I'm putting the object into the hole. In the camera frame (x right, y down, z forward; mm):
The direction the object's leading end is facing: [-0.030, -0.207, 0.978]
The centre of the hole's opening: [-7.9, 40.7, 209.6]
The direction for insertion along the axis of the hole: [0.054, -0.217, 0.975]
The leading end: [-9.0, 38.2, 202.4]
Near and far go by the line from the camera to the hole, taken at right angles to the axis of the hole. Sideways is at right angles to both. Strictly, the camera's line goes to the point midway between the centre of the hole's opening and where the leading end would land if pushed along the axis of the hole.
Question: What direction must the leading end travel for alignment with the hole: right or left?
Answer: Right

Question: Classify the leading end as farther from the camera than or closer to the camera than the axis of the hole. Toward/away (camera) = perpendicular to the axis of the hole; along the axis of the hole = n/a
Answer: Closer

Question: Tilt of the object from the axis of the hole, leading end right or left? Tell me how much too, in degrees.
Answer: Left, 5 degrees

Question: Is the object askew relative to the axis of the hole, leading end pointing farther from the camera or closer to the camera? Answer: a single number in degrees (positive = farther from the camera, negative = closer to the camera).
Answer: 2
